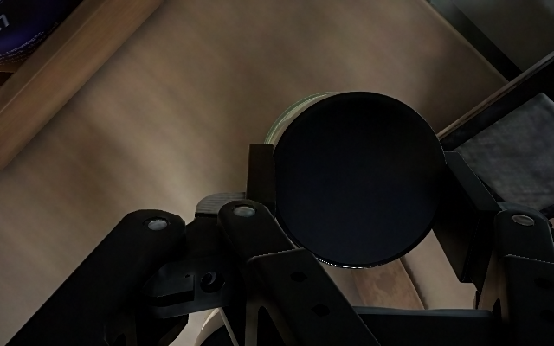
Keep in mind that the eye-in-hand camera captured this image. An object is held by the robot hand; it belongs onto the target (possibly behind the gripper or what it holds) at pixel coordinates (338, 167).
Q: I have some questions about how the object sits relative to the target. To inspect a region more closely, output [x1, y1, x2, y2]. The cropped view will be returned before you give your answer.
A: [180, 16, 510, 346]
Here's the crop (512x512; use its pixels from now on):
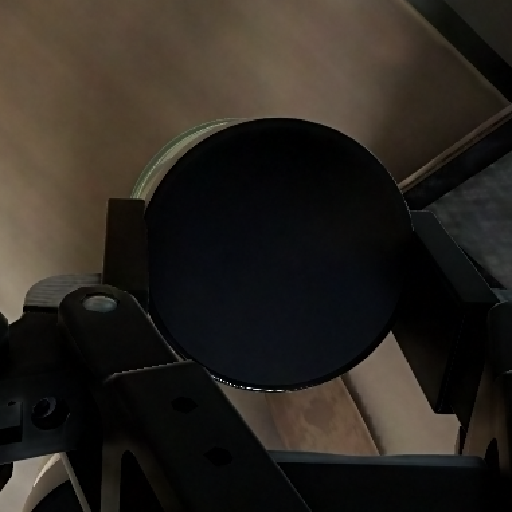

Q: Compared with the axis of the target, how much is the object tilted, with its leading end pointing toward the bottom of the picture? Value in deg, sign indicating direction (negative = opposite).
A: -5

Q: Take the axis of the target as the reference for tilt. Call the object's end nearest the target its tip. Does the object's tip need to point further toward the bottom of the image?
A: Yes

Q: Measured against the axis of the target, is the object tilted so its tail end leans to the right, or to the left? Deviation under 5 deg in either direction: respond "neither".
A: neither

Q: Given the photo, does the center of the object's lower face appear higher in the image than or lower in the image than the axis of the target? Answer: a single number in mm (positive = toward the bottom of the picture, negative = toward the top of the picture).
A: 2.5

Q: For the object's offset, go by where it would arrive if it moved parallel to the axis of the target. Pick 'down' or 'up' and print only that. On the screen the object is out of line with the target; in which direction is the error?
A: down

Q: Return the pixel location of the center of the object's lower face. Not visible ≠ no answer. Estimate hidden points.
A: (266, 249)

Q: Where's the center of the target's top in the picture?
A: (245, 234)

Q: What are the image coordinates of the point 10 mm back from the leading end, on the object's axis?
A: (275, 256)

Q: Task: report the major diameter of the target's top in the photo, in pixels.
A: 230 px

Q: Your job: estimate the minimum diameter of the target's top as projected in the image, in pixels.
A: 224 px

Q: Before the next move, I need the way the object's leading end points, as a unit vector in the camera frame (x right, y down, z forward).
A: [-0.03, -0.14, 0.99]

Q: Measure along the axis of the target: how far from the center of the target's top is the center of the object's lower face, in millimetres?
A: Hard to tell from nearly end-on: roughly 0 to 16 mm. A look from the side would settle it.

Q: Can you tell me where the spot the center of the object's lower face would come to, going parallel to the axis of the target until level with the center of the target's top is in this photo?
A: (261, 247)

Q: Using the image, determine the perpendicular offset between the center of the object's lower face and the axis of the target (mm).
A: 4.0 mm
